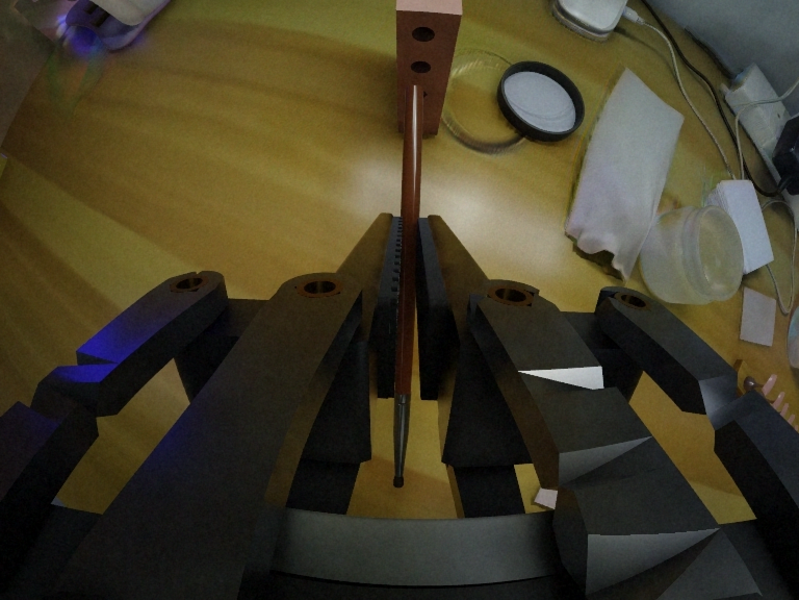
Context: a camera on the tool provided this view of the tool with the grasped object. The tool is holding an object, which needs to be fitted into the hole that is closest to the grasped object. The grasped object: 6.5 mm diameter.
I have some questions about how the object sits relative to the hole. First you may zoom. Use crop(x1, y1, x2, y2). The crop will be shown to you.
crop(360, 30, 480, 150)
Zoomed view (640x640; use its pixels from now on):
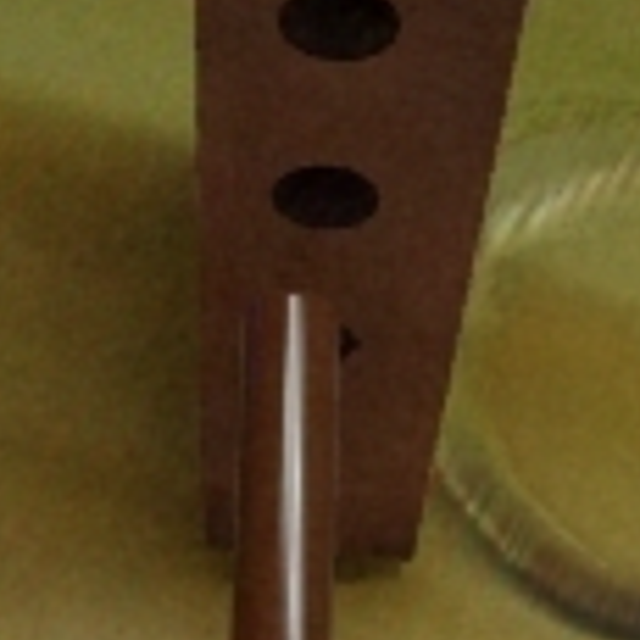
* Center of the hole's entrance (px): [325, 198]
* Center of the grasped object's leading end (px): [291, 307]
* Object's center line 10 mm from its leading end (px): [287, 434]
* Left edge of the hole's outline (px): [270, 195]
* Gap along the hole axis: 12.4 mm
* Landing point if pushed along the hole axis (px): [298, 174]

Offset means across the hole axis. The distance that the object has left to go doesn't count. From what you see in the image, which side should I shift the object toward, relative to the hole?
The right

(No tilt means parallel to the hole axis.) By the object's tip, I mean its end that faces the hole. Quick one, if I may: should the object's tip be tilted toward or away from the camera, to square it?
Away

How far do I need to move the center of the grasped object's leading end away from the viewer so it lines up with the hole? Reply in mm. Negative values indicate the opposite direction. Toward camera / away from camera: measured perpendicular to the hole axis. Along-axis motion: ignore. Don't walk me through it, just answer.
2.6
